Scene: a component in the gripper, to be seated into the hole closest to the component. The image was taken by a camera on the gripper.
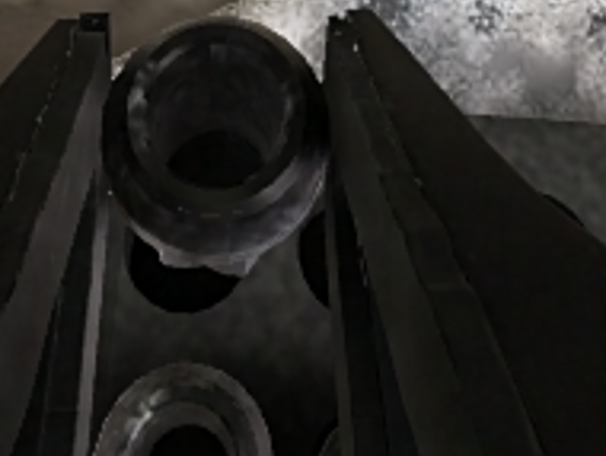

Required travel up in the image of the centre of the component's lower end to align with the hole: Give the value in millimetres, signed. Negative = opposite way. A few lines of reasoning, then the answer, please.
Lower end at (214, 196), hole at (187, 240)
Gap along the axis ≈ 39.0 mm
Pushed straight in, it lands at (213, 273)
Its miss has a component of 32.6 px down in the image
Scale that way ≈ 7.75 px/mm
Offset = 32.6 / 7.75 = 4.2 mm
=> 4.2
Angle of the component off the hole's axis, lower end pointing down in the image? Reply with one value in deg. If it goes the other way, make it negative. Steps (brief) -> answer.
Lower end at (214, 196)
20 mm back along its center line: (216, 138)
If it were straight, that would be at (216, 137)
The difference has a component of 1.1 px down in the image
At about 10.77 px/mm, that's 1.1 / 10.77 = 0.1 mm
Its top leans asin(0.1 / 20) = 0° that way
=> 0
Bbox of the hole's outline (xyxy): [123, 173, 251, 313]
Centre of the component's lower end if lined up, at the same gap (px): (181, 156)
